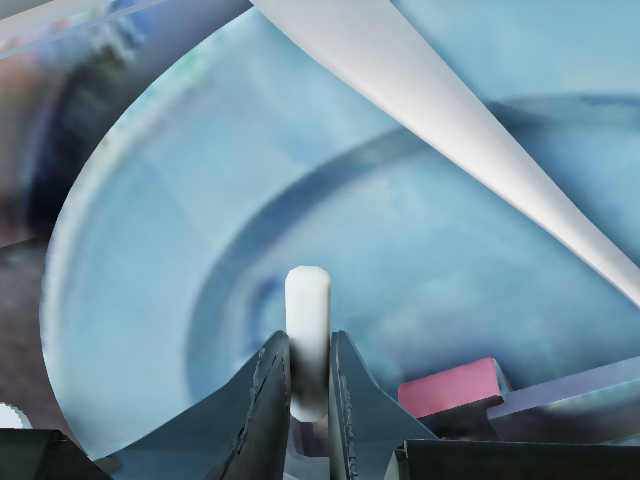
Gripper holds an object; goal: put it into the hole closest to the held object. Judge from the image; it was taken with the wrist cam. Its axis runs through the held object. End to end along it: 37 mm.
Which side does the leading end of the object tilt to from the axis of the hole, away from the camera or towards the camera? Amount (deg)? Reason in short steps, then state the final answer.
Leading end at [309, 415]
30 mm back along its center line: [308, 301]
If it were straight, that would be at [295, 311]
The difference has a component of 9.4 px away from the camera
At about 3.57 px/mm, that's 9.4 / 3.57 = 2.6 mm
Its tail end leans asin(2.6 / 30) = 5° that way, so its leading end points towards the camera
Answer: Towards, 5°
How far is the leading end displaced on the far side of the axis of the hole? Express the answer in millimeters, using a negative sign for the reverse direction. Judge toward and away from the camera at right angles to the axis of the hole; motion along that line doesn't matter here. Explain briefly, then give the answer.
Leading end at [309, 415], hole at [321, 435]
Gap along the axis ≈ 2.7 mm
Pushed straight in, it lands at [310, 423]
Its miss has a component of 13.3 px away from the camera
Scale that way ≈ 3.8 px/mm
Offset = 13.3 / 3.8 = 3.5 mm
Answer: 3.5
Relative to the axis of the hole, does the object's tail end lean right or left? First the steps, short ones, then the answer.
Leading end at [309, 415]
30 mm back along its center line: [308, 301]
If it were straight, that would be at [295, 311]
The difference has a component of 14.4 px right
At about 5.29 px/mm, that's 14.4 / 5.29 = 2.7 mm
Its tail end leans asin(2.7 / 30) = 5° that way, so its leading end points left
Answer: Right
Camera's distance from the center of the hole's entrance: 16.0 cm
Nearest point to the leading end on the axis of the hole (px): [320, 426]
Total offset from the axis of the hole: 4.1 mm
